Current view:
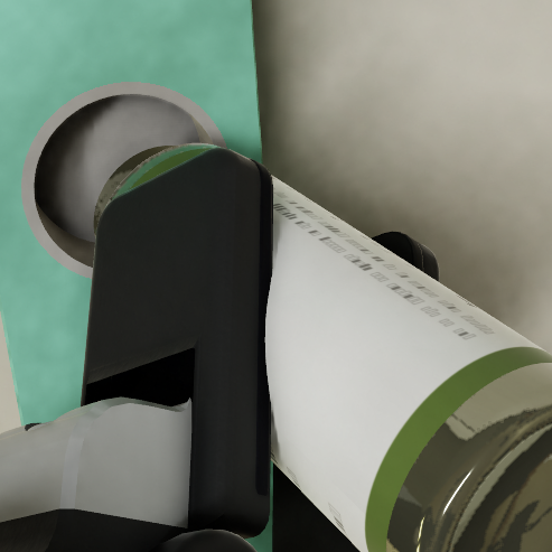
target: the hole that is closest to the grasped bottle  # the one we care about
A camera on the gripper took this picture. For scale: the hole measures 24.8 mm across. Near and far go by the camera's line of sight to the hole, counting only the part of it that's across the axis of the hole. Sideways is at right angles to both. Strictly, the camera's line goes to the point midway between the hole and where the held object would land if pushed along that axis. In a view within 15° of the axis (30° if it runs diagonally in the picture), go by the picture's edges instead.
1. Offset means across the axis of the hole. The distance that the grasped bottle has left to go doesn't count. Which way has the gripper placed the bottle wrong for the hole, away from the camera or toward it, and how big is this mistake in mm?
Away from the camera, 3.8 mm.
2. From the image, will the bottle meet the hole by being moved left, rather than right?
Yes
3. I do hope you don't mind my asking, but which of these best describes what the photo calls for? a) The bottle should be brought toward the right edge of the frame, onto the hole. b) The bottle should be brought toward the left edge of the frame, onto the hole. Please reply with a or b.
b
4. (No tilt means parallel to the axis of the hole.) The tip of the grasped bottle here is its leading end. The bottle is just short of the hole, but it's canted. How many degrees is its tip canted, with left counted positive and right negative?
+11.1°
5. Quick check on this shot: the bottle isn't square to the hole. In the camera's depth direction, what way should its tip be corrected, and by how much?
Away from the camera, 11.1°
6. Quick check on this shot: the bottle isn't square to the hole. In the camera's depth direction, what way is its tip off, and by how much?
Toward the camera, 11.1°
